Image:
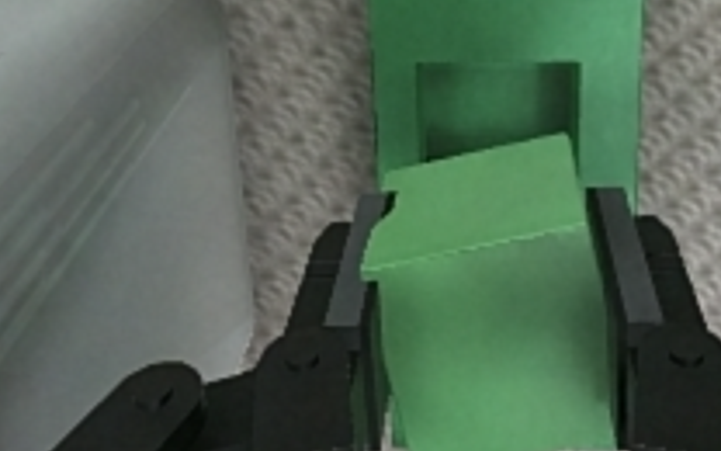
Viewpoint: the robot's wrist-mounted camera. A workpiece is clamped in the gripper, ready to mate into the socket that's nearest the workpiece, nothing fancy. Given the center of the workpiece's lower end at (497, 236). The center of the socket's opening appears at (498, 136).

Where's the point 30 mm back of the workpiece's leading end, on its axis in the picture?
(499, 331)

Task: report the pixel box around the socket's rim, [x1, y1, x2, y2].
[414, 60, 580, 207]

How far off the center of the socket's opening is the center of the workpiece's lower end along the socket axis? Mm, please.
34 mm

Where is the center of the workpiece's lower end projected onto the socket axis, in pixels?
(501, 227)

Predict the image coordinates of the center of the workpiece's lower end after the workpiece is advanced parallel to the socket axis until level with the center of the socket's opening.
(495, 144)

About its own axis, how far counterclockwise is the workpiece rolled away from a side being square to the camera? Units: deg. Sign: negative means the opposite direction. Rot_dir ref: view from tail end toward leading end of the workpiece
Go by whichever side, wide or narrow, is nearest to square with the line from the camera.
12

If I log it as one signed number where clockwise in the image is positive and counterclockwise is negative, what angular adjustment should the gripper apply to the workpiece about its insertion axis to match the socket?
13°

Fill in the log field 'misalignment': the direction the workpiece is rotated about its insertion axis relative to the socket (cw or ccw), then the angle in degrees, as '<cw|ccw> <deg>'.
ccw 13

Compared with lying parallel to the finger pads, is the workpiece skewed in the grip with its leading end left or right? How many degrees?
0 deg

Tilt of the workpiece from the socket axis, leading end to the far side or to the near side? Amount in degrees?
far side, 8 deg

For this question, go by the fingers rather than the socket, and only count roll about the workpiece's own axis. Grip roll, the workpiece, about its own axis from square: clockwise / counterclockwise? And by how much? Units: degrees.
counterclockwise, 11 deg

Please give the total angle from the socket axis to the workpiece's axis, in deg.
8 deg
